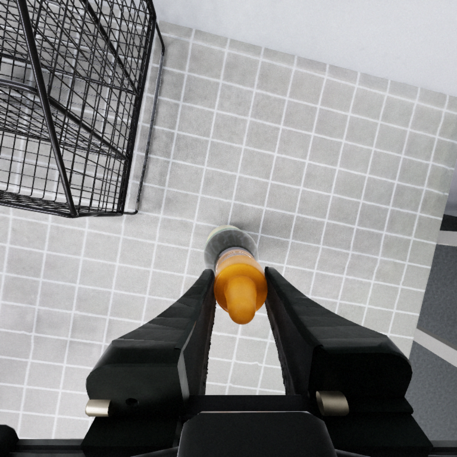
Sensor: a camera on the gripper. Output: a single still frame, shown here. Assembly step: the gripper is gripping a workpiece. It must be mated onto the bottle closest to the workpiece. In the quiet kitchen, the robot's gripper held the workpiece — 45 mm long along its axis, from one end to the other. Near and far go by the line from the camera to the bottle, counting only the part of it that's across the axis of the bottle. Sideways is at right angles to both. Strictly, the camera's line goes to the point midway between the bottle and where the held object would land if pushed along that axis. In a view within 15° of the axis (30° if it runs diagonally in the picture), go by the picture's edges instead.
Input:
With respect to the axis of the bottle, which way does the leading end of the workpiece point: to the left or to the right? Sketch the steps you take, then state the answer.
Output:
Leading end at (239, 279)
30 mm back along its center line: (241, 300)
If it were straight, that would be at (248, 299)
The difference has a component of 6.6 px to the left
At about 2.09 px/mm, that's 6.6 / 2.09 = 3.2 mm
Its rear end leans asin(3.2 / 30) = 6° that way, so its leading end points to the right
Answer: right
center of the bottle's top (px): (237, 271)
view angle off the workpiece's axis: 19 degrees
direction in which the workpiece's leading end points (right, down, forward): [0.04, -0.07, 1.00]
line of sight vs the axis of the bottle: 18 degrees
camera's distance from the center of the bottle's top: 14.3 cm
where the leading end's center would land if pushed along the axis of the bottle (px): (236, 271)
